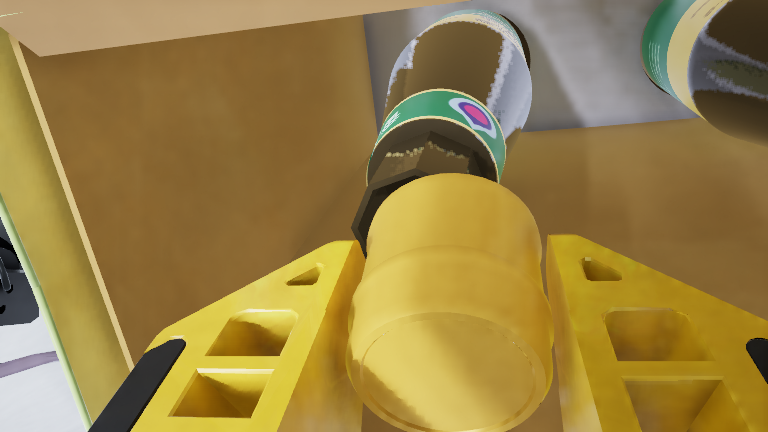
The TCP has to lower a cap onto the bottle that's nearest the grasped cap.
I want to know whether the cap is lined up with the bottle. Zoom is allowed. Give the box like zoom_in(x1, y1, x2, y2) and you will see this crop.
zoom_in(300, 30, 690, 420)
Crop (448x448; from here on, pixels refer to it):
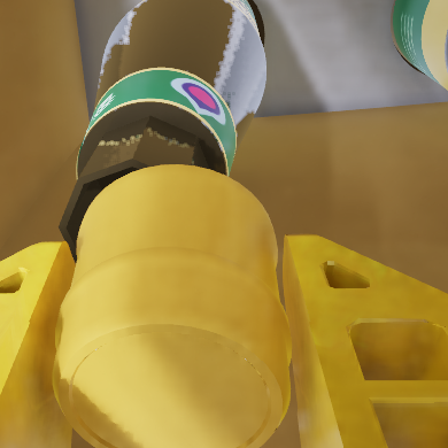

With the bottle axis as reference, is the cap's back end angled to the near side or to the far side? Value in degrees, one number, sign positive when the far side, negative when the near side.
12

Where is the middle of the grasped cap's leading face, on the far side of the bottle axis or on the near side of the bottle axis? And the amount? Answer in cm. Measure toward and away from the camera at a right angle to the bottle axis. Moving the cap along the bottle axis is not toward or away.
Near side, 0.3 cm

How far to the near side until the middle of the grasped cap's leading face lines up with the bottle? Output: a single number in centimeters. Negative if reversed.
-0.3

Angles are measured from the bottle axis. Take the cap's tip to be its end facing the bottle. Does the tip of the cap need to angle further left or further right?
Further right
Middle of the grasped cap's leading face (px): (175, 247)
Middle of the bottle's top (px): (132, 231)
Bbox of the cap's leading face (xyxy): [79, 164, 275, 318]
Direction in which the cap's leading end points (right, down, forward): [0.12, -0.58, 0.81]
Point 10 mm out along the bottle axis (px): (124, 255)
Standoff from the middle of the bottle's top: 0.8 cm
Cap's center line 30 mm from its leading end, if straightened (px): (158, 342)
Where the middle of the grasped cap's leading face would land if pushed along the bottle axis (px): (178, 229)
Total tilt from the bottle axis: 13°
